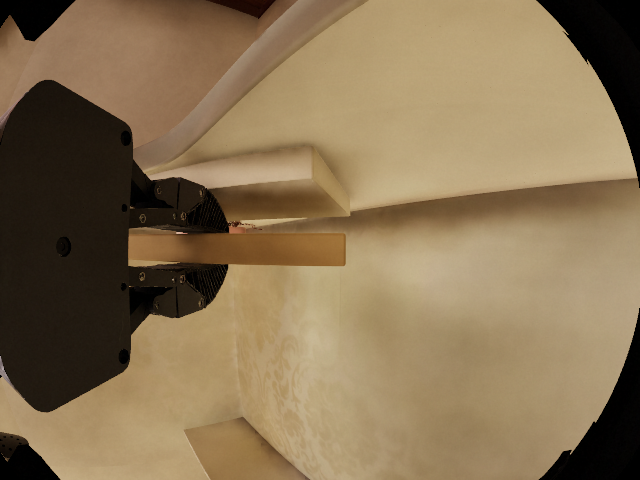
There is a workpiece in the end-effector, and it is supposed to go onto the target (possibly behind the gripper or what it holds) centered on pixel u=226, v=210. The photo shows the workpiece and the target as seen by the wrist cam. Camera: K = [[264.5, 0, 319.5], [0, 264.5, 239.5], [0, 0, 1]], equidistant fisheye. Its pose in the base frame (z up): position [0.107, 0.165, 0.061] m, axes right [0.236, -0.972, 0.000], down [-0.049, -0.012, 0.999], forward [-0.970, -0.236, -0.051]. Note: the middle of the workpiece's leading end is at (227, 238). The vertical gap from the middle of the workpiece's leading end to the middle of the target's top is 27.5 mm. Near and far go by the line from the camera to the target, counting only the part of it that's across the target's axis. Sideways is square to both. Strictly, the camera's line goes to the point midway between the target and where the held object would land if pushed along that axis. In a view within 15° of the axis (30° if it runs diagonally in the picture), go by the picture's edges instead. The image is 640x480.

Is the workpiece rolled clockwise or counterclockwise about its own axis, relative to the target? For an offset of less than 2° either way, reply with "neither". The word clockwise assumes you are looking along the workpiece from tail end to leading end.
Clockwise
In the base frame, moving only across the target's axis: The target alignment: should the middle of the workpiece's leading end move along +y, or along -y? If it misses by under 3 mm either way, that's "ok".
+y
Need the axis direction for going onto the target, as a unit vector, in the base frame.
[0.00, 0.00, -1.00]
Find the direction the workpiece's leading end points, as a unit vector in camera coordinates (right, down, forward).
[0.00, -1.00, 0.03]
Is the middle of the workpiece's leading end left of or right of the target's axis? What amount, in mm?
Right, 2.0 mm
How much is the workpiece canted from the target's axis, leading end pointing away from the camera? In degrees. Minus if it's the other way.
-1
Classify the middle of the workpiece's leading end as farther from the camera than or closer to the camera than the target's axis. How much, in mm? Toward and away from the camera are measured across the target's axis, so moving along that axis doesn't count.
Hard to tell from this view: probably between 36.0 mm closer and 11.0 mm closer. I'd look again from closer, or from another side.
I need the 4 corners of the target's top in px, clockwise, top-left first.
(100, 208), (313, 178), (350, 216), (194, 223)
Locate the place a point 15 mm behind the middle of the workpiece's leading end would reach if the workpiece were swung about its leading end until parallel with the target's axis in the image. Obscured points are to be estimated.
(227, 255)
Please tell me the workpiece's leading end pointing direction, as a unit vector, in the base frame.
[0.02, 0.00, -1.00]
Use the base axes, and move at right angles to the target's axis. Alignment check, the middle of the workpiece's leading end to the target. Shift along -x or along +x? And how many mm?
Can't tell exactly from this view: somewhere between 31.0 mm -x and 10.0 mm -x. I'd look again from closer, or from another side.
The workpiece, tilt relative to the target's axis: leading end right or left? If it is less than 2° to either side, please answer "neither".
neither
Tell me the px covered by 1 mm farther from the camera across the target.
0.2
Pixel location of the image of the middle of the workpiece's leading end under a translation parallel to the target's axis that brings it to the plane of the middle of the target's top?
(228, 207)
